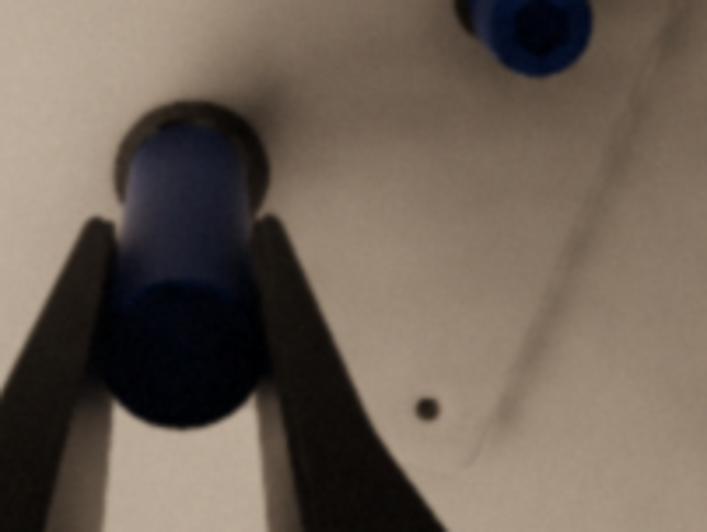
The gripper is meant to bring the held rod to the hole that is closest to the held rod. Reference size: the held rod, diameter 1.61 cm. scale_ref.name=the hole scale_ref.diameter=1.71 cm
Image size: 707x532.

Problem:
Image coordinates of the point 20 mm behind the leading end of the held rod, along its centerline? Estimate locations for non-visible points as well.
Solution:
(185, 235)
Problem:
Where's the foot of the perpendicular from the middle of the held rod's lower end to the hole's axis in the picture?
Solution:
(191, 178)
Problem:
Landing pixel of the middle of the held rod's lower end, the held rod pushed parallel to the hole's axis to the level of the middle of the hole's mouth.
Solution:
(187, 174)
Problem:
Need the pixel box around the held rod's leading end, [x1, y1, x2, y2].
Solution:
[129, 123, 244, 231]
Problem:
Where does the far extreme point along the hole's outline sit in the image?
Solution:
(191, 232)
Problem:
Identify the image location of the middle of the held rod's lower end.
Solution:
(187, 178)
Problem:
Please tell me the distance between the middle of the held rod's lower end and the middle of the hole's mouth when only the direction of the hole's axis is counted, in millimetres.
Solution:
1
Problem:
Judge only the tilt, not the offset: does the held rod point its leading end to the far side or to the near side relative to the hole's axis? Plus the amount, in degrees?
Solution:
1° to the near side
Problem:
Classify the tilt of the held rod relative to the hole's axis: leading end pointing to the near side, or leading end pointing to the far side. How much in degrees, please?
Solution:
1° to the near side
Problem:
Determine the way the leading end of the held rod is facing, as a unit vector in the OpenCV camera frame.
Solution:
[-0.01, -0.23, 0.97]
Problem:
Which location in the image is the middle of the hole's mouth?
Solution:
(191, 175)
